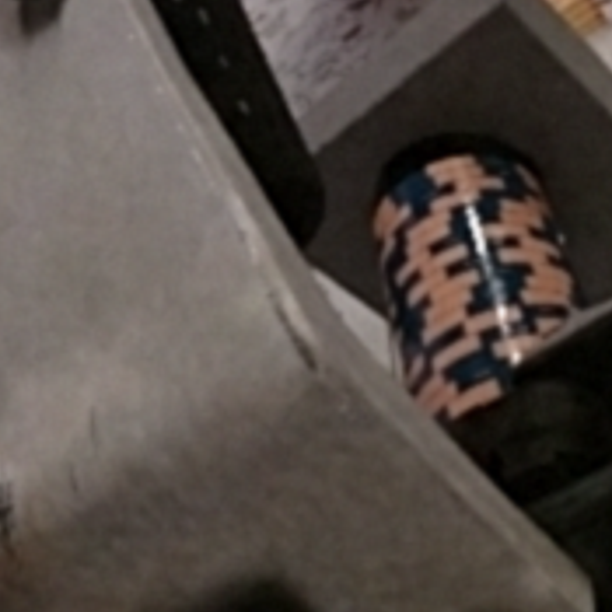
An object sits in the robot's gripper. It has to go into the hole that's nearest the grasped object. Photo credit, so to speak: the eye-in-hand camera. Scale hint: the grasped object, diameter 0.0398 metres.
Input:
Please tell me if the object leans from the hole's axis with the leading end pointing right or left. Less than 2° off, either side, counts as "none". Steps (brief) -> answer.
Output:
Leading end at (459, 222)
30 mm back along its center line: (491, 325)
If it were straight, that would be at (457, 317)
The difference has a component of 35.3 px right
At about 4.97 px/mm, that's 35.3 / 4.97 = 7.1 mm
Its rear end leans asin(7.1 / 30) = 14° that way, so its leading end points left
So: left
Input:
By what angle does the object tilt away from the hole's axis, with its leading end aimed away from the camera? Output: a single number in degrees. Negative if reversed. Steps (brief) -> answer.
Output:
If it were straight, the object would be seen about 40° from end-on
It's seen about 47° from end-on
Its rear end leans 47 - 40 = 7° away from the camera, so its leading end points toward the camera
So: -7
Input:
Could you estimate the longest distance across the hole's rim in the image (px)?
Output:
176 px
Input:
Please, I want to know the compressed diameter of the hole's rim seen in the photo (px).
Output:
138 px
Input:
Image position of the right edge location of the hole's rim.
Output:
(549, 208)
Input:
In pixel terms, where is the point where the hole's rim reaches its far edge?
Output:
(458, 271)
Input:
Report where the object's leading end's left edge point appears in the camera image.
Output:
(372, 234)
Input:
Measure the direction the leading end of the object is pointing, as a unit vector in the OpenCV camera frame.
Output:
[-0.22, -0.64, 0.73]
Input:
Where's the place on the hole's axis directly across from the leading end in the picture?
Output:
(460, 222)
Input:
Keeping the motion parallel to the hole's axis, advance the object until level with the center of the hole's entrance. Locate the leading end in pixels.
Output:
(460, 205)
